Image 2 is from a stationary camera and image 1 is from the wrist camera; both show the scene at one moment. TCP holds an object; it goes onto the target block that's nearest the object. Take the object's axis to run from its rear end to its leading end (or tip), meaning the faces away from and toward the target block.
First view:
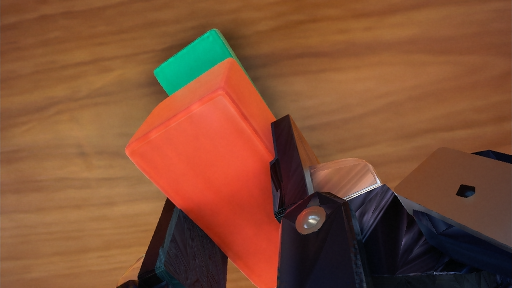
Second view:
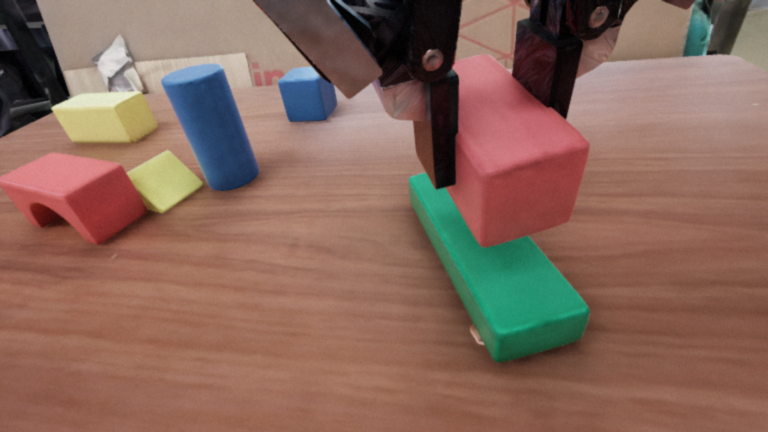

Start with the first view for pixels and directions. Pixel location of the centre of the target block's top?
x=249, y=149
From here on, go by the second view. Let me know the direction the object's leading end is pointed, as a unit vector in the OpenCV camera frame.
[0.15, 0.69, 0.71]
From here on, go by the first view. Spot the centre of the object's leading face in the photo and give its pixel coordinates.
x=248, y=153
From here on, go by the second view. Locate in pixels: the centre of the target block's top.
x=478, y=226
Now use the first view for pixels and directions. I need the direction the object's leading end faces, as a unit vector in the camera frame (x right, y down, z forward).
[0.00, -0.48, 0.88]
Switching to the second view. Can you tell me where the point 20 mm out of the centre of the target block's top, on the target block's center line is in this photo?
x=479, y=179
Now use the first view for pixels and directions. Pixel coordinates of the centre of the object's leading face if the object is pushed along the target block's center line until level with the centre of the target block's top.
x=250, y=136
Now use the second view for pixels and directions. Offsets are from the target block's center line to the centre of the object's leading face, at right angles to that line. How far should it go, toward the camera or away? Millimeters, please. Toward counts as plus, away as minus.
+5.5 mm
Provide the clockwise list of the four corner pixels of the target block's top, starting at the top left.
x=406, y=175, x=466, y=161, x=595, y=309, x=498, y=336
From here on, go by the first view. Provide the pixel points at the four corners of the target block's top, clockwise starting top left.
x=149, y=71, x=213, y=26, x=335, y=216, x=277, y=245
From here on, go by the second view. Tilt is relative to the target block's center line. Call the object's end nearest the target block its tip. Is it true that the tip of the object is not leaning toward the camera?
Yes
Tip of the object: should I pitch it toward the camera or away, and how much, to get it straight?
Toward, 9°
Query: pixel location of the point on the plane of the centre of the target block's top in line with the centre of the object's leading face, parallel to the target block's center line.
x=482, y=217
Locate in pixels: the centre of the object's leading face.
x=483, y=177
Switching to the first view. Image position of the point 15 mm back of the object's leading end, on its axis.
x=247, y=179
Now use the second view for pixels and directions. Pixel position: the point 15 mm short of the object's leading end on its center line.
x=485, y=141
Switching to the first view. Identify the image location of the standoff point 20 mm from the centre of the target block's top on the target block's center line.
x=246, y=171
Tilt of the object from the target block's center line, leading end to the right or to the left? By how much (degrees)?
3 degrees left
